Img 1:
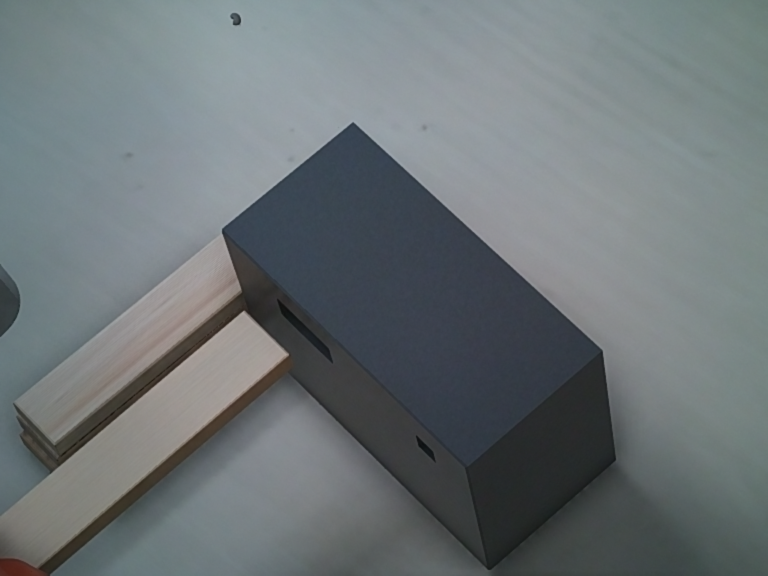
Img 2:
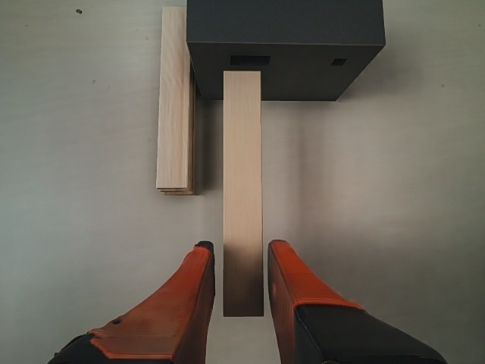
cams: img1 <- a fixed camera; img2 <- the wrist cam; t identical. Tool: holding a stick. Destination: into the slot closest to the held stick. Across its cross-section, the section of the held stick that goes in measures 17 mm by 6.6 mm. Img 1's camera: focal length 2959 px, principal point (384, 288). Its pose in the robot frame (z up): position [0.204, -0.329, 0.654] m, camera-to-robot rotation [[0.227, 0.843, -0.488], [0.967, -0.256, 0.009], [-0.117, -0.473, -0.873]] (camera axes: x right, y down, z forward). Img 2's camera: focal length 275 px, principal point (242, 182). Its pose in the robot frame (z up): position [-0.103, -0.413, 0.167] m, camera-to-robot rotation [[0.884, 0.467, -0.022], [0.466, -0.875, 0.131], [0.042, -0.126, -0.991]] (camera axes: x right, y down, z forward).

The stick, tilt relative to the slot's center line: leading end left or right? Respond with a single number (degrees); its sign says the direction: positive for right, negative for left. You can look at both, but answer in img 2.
0

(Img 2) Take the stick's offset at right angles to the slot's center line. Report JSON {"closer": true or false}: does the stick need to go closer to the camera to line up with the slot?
{"closer": false}

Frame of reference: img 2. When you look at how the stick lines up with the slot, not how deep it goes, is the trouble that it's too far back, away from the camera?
No

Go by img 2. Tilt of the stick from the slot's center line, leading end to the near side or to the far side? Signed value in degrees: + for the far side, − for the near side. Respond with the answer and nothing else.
-1
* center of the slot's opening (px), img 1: (305, 331)
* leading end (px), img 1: (269, 337)
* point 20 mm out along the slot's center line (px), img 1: (240, 385)
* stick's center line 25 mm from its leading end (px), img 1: (188, 406)
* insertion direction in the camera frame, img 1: [0.75, -0.62, 0.24]
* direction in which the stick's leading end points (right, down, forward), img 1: [0.74, -0.63, 0.22]
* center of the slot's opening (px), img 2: (250, 60)
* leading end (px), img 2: (242, 73)
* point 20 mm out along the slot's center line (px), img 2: (250, 101)
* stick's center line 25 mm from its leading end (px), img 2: (242, 126)
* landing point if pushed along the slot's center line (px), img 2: (241, 58)
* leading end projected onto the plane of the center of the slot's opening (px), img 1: (293, 318)

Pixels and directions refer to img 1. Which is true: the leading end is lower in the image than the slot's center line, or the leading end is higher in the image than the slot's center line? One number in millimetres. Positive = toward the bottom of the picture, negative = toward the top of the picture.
-4.2

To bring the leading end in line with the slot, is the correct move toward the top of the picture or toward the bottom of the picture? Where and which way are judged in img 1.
down
